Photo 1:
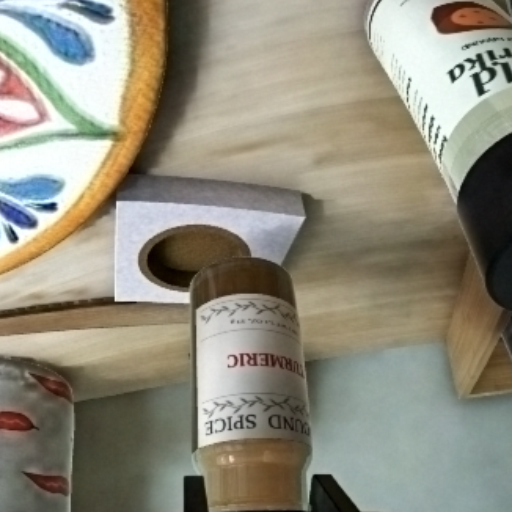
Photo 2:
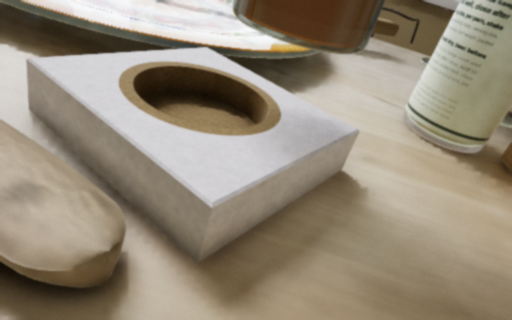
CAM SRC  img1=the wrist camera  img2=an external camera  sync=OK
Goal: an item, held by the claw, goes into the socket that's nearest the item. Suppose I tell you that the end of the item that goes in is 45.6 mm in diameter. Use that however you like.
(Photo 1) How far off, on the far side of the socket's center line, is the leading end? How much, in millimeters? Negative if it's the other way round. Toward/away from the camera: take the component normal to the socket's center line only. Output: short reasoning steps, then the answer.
Photo 1: leading end at [241, 285], socket at [194, 261]
Photo 2: leading end at [297, 32], socket at [204, 93]
Let g be the gap along the axis, d the offset away from photo 1's camera, and s the offset to the right in photo 1
s ≈ 20.9 mm
In photo 1 it looks 11.2 mm out along the axis: 0.79 g + 0.61 d - 0.03 s = 11.2
In photo 2 it looks 26.8 mm out along the axis: 0.92 g - 0.34 d - 0.18 s = 26.8
Solving: g = 27.3 mm, d = -16.0 mm
So: -16.0
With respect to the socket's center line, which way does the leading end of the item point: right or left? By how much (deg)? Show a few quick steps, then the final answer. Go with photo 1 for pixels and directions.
Leading end at [241, 285]
50 mm back along its center line: [248, 390]
If it were straight, that would be at [251, 390]
The difference has a component of 2.8 px left
At about 2.53 px/mm, that's 2.8 / 2.53 = 1.1 mm
Its rear end leans asin(1.1 / 50) = 1° that way, so its leading end points right
So: 1 degree right
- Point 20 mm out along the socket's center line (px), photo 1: [196, 294]
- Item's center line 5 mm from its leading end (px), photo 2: [302, 16]
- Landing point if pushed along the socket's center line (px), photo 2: [274, 105]
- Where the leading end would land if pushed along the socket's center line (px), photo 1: [236, 238]
